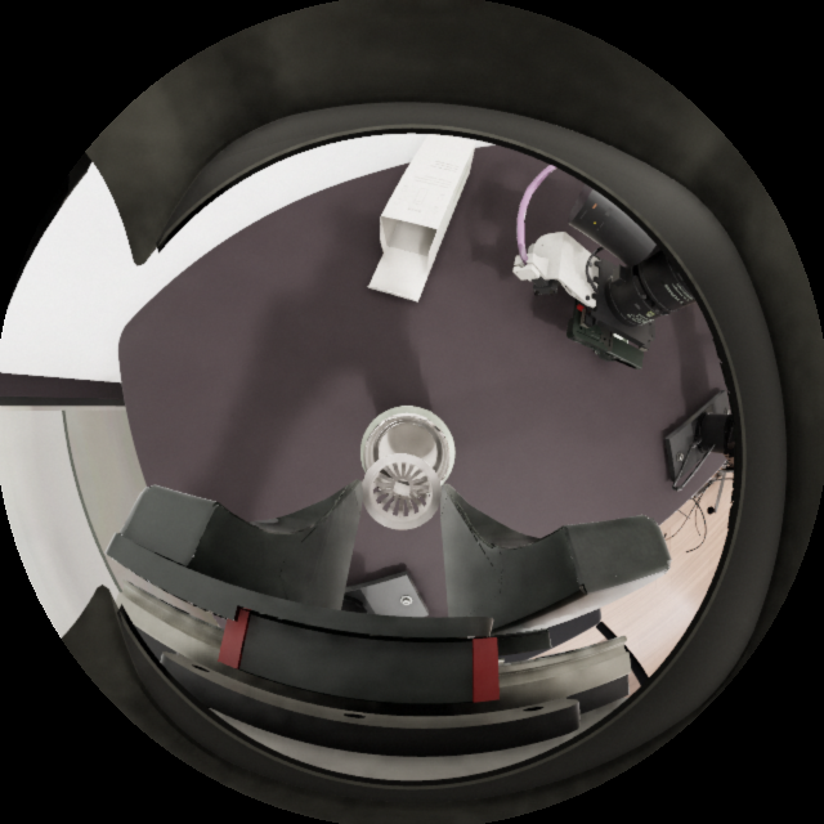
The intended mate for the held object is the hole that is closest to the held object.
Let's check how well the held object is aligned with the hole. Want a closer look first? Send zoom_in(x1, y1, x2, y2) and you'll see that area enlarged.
zoom_in(300, 360, 530, 590)
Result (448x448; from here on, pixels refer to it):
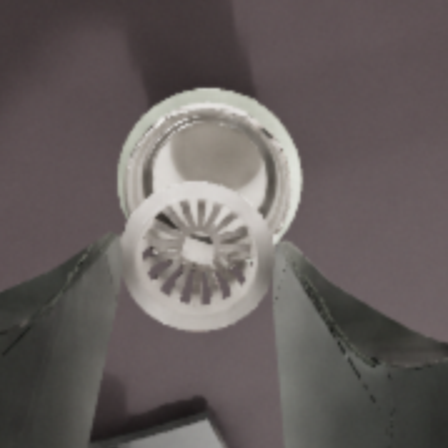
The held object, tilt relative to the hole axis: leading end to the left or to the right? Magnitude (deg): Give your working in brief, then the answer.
Leading end at [199, 244]
10 mm back along its center line: [197, 252]
If it were straight, that would be at [197, 253]
The difference has a component of 0.3 px to the right
At about 3.54 px/mm, that's 0.3 / 3.54 = 0.1 mm
Its tail end leans asin(0.1 / 10) = 1° that way, so its leading end points to the left
Answer: Left, 1 deg
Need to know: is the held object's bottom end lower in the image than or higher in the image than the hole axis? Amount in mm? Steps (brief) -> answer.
Leading end at [199, 244], hole at [206, 191]
Gap along the axis ≈ 0.5 mm
Pushed straight in, it lands at [199, 243]
Its miss has a component of 52.7 px toward the bottom of the picture
Scale that way ≈ 3.28 px/mm
Offset = 52.7 / 3.28 = 16.1 mm
Answer: Lower, 16.1 mm
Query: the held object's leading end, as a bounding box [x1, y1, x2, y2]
[148, 193, 250, 292]
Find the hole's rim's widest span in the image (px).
160 px
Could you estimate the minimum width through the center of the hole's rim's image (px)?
157 px
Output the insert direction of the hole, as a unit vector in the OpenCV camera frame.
[0.02, -0.01, 1.00]
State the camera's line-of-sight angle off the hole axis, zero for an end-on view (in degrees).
10 deg
